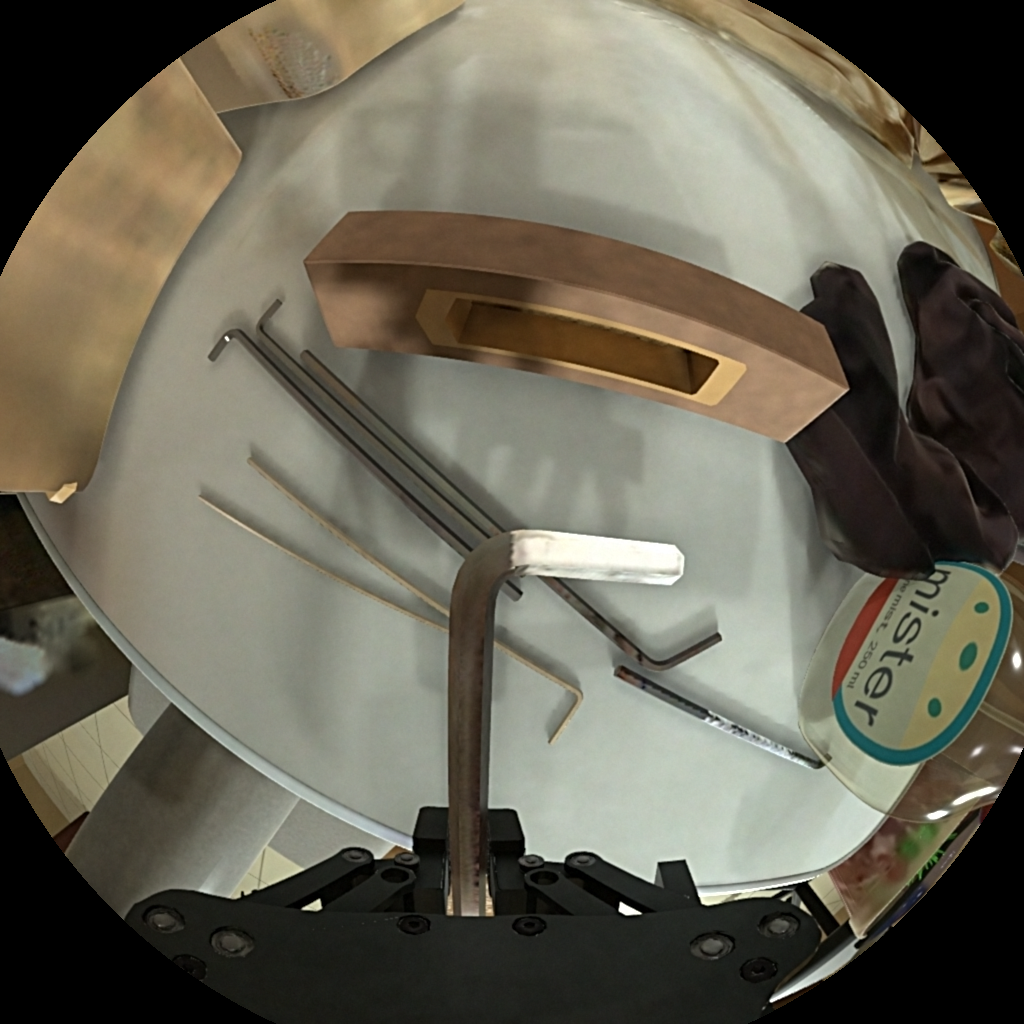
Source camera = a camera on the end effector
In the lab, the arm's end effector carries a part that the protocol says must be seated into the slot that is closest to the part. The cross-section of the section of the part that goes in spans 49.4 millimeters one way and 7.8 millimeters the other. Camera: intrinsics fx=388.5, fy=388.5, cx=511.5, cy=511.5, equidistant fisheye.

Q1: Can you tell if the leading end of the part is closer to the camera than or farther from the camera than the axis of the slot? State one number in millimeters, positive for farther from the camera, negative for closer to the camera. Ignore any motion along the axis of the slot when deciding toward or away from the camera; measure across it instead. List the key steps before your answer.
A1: Leading end at x=576, y=532, slot at x=582, y=344
Gap along the axis ≈ 29.5 mm
Pushed straight in, it lands at x=588, y=415
Its miss has a component of 70.1 px farther from the camera
Scale that way ≈ 2.98 px/mm
Offset = 70.1 / 2.98 = 23.5 mm
=> 23.5
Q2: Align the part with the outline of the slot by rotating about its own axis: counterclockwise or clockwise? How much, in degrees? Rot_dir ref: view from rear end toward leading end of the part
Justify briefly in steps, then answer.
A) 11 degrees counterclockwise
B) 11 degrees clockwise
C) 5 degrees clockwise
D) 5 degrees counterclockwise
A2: Across its leading end, its midline runs from x=502, y=528 to x=642, y=535
Matched to the slot, that would run from x=502, y=528 to x=645, y=535
So it's rolled about 5° clockwise
=> D
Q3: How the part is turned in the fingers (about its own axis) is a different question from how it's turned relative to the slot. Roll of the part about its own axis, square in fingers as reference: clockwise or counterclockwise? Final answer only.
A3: Clockwise
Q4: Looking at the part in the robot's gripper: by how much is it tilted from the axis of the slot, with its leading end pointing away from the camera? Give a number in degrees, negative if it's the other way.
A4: -15
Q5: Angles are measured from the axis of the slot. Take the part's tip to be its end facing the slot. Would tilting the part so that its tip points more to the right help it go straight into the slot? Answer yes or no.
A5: yes
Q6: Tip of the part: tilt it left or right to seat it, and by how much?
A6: Right by 5°
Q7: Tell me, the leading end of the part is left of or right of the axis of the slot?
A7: Right
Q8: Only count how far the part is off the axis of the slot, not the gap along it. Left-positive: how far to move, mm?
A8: 2.5 mm
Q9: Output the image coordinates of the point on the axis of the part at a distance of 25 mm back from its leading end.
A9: x=570, y=651
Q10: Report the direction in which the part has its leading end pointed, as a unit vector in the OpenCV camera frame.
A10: [0.05, -0.99, 0.10]
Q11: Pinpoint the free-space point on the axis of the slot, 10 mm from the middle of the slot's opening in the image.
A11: x=578, y=382
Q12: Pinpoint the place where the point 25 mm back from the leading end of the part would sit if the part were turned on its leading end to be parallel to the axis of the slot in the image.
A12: x=559, y=653
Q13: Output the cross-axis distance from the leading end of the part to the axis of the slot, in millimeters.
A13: 23.7
